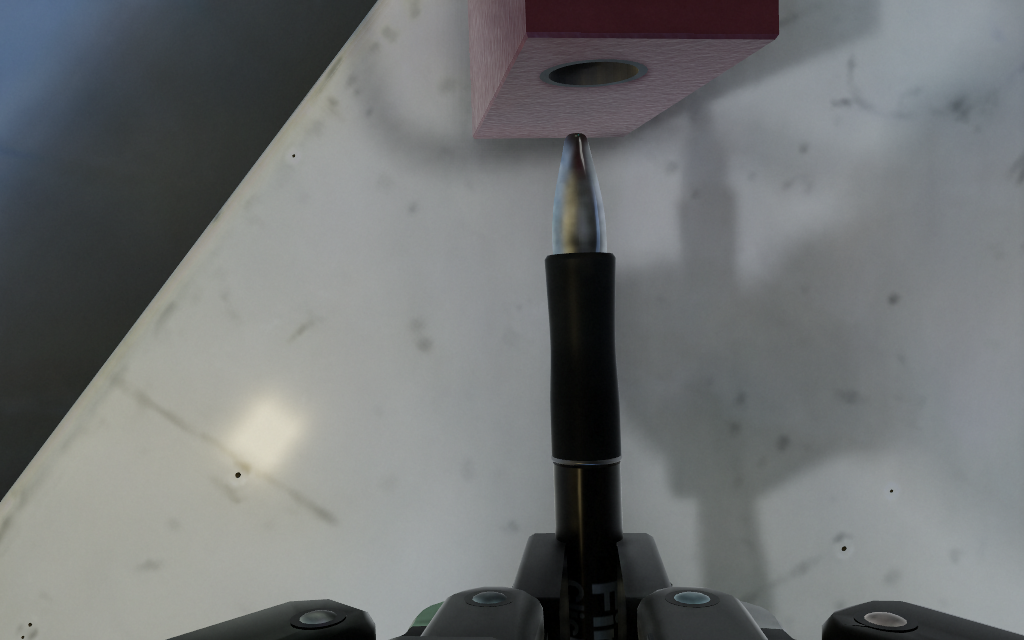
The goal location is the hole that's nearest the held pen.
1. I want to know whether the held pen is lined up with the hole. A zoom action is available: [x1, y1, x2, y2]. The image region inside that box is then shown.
[430, 0, 820, 390]
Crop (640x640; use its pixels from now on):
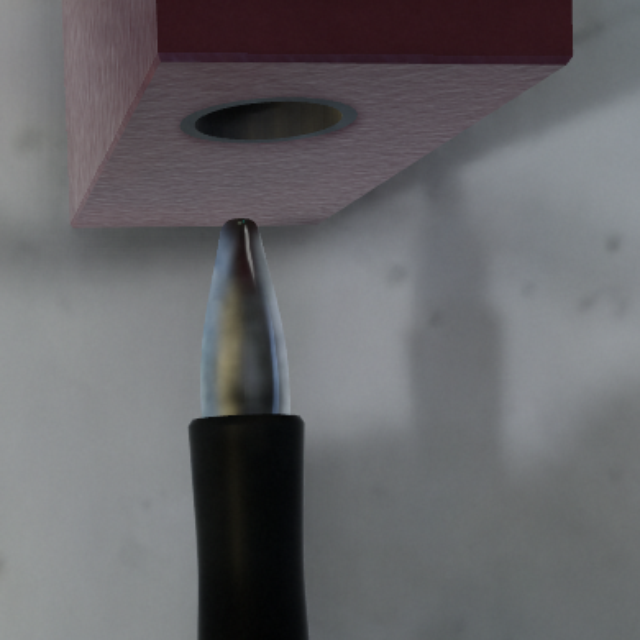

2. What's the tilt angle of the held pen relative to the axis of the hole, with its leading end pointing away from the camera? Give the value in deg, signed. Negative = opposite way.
+3

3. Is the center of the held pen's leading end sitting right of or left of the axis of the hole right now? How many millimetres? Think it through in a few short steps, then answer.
Leading end at (239, 221), hole at (267, 121)
Gap along the axis ≈ 8.3 mm
Pushed straight in, it lands at (236, 134)
Its miss has a component of 31.6 px left
Scale that way ≈ 10.61 px/mm
Offset = 31.6 / 10.61 = 3.0 mm
So: 3.0 mm left

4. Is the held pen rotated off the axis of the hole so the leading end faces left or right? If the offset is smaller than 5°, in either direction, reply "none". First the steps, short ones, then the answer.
Leading end at (239, 221)
30 mm back along its center line: (251, 530)
If it were straight, that would be at (248, 530)
The difference has a component of 3.1 px right
At about 10.3 px/mm, that's 3.1 / 10.3 = 0.3 mm
Its rear end leans asin(0.3 / 30) = 1° that way, so its leading end points left
So: none

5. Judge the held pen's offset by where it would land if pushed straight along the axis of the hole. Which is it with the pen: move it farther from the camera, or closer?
Move it closer to the camera, 4.0 mm.
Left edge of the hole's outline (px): (194, 126)
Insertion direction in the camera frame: [-0.04, -1.00, -0.05]
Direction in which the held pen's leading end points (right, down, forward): [-0.04, -1.00, -0.01]
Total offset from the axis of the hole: 5.0 mm
